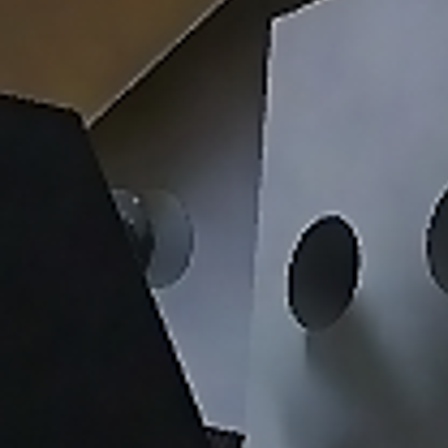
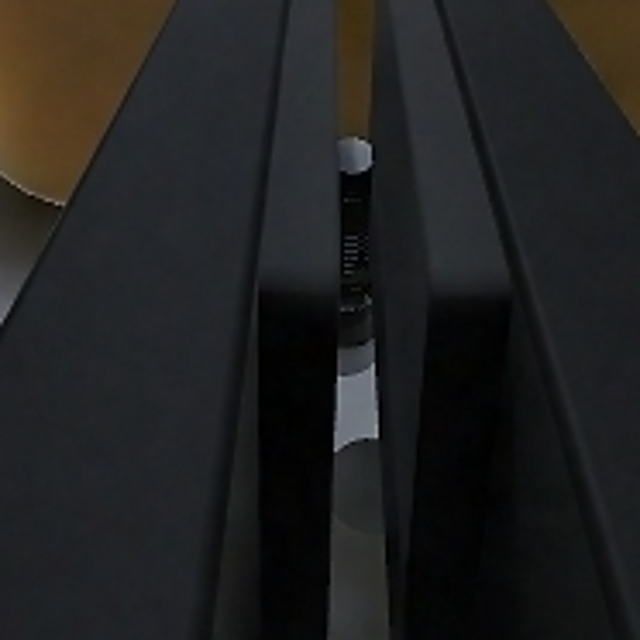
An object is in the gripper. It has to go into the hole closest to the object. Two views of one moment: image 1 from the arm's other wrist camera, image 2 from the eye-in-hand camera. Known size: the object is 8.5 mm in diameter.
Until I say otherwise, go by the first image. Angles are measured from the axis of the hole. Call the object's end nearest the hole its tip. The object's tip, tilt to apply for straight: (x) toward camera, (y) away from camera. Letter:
x
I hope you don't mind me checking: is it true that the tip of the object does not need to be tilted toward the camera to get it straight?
No
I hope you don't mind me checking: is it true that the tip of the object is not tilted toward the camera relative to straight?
Yes
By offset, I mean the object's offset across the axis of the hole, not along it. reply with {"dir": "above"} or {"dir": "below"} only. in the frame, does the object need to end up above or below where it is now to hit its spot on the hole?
{"dir": "above"}
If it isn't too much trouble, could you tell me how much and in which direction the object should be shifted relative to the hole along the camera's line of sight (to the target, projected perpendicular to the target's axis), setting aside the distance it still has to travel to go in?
3.9 mm toward the camera
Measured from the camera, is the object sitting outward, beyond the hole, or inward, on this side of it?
Outward
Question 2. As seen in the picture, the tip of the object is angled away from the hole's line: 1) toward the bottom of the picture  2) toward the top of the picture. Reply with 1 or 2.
2
